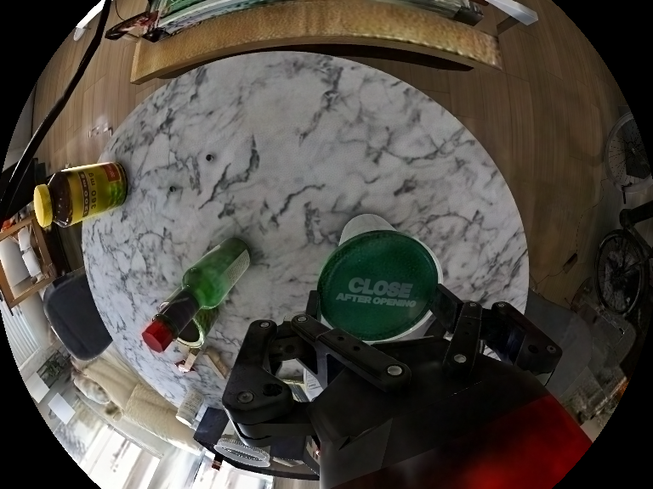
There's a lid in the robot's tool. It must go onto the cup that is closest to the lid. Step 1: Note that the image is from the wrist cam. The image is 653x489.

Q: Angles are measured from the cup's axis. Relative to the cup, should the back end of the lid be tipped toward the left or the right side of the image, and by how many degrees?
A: Toward the left side, 4 degrees
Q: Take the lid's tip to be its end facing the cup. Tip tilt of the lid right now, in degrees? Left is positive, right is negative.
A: +4°
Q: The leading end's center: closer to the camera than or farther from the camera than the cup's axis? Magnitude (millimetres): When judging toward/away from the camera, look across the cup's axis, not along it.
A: 9 mm closer
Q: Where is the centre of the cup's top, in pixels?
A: [382, 296]
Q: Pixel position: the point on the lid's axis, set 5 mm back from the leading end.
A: [379, 293]
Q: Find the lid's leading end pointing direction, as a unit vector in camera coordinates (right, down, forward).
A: [0.01, -0.32, 0.95]
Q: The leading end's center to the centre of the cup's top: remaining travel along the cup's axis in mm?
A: 3 mm
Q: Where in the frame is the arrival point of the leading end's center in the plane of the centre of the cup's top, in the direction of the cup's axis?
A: [377, 286]
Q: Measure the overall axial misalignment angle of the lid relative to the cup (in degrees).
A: 4
